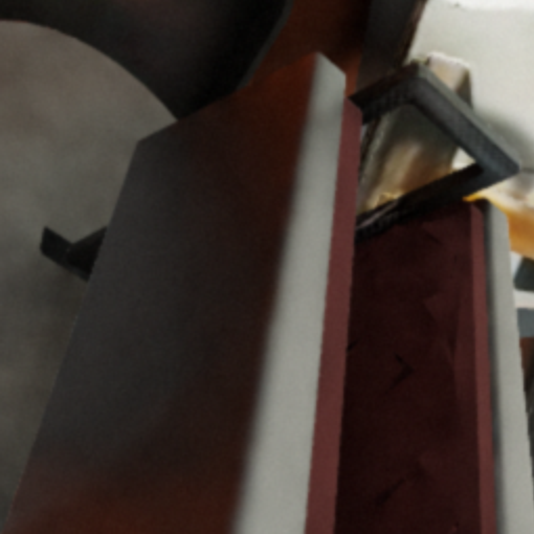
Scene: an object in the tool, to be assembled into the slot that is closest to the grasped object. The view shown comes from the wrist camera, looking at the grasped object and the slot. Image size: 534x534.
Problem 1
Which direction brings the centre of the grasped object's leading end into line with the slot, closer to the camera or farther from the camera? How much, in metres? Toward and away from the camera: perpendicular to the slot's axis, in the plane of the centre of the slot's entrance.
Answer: Farther, 0.0002 m

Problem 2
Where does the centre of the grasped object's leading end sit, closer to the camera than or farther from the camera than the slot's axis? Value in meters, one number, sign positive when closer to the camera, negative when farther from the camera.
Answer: +0.0002

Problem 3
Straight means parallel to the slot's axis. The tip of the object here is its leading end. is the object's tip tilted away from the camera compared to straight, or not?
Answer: yes
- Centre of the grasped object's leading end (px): (120, 287)
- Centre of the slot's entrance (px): (100, 276)
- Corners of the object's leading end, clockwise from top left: (64, 247), (175, 311), (173, 324), (61, 260)
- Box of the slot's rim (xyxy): [40, 229, 155, 318]
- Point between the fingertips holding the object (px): (321, 187)
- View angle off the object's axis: 45°
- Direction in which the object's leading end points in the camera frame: [-0.73, 0.46, 0.51]
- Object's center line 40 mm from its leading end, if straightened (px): (446, 139)
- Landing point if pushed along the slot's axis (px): (106, 293)
